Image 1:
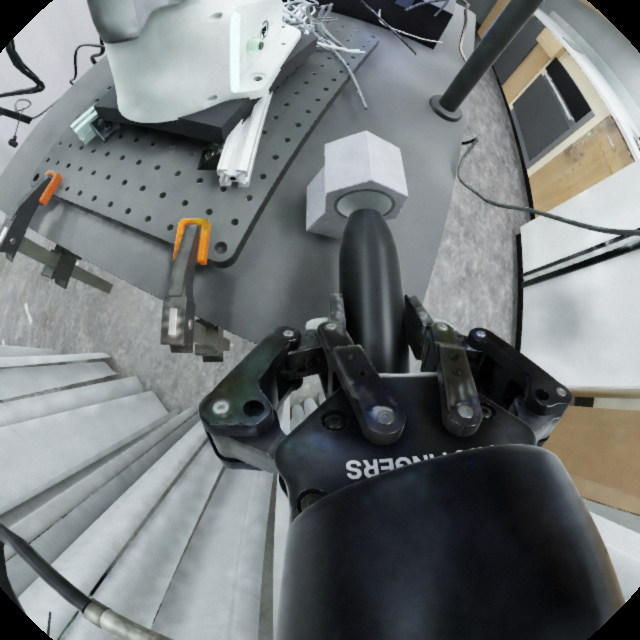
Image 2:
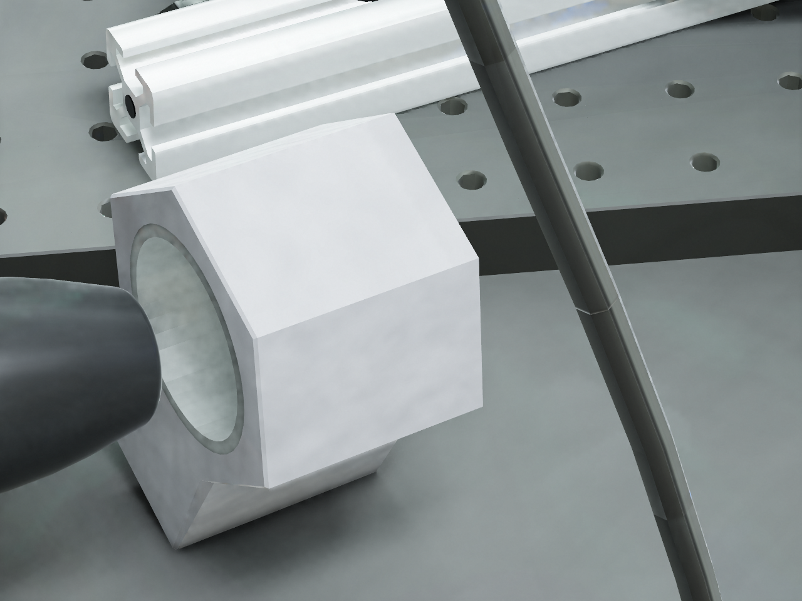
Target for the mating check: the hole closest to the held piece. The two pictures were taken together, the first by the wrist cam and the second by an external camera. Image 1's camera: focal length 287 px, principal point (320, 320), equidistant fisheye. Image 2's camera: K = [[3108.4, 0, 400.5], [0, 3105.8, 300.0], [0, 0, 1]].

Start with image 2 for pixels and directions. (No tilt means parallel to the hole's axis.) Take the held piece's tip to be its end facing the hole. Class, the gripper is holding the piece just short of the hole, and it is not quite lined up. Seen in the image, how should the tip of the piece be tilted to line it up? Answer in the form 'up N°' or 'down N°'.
up 8°
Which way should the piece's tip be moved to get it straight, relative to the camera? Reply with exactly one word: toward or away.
toward
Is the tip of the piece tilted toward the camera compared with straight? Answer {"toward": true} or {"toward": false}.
{"toward": false}
